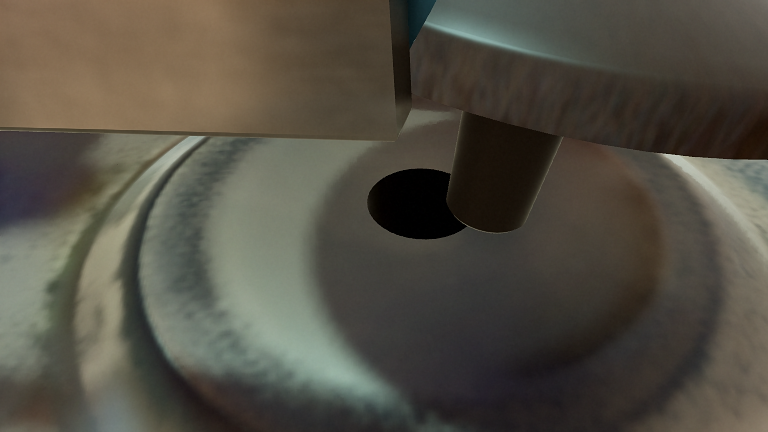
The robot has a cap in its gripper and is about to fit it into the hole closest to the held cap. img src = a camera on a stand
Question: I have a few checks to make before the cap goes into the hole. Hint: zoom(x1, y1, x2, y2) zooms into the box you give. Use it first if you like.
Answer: zoom(290, 0, 720, 430)
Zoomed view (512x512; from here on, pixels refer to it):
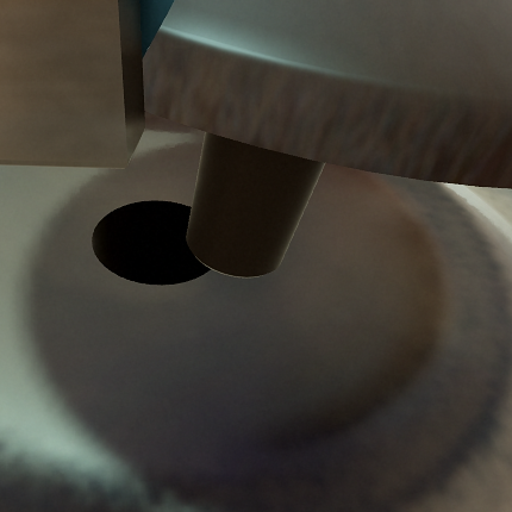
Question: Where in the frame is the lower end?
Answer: (232, 250)
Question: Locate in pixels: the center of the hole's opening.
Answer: (157, 239)
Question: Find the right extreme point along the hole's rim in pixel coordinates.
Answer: (224, 245)
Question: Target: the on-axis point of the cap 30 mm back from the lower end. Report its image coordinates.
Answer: (291, 55)
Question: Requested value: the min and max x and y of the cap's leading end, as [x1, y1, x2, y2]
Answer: [184, 223, 280, 281]
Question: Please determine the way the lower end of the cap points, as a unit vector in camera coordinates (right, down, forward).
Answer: [-0.13, 0.80, 0.59]
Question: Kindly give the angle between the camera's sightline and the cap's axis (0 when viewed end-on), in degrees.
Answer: 57°
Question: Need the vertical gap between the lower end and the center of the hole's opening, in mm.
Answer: 3 mm
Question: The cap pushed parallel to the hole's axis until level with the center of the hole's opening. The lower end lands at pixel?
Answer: (230, 266)
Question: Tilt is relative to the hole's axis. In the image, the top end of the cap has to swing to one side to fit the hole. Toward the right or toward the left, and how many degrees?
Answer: Toward the left, 8°
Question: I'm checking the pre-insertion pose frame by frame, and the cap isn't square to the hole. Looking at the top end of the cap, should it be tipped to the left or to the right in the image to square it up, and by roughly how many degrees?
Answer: To the left, about 8°
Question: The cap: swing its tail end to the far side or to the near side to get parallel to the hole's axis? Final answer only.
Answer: near side
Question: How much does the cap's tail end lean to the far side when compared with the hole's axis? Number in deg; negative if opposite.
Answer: 6
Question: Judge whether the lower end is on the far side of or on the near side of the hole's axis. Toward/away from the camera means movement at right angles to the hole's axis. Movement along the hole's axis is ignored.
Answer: near side
